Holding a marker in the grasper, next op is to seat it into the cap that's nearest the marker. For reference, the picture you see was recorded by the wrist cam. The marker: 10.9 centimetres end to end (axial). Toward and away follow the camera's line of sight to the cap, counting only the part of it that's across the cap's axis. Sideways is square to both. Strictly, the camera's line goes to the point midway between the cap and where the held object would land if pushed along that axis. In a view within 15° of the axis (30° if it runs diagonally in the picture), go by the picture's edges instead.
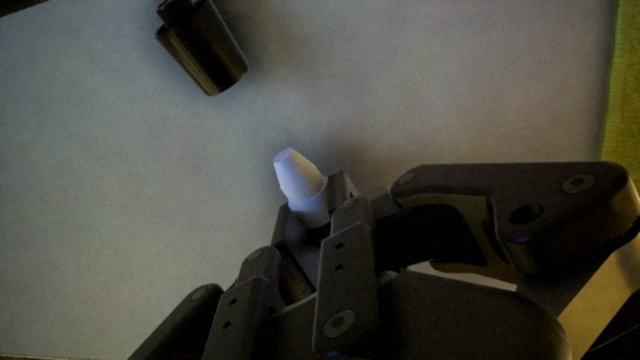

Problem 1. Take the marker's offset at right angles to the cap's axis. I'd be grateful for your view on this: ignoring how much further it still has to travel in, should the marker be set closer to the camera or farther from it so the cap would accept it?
farther
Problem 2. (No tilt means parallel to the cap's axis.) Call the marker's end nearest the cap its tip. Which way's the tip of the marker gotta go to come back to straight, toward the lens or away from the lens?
Toward
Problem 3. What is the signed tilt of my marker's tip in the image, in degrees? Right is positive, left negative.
2°
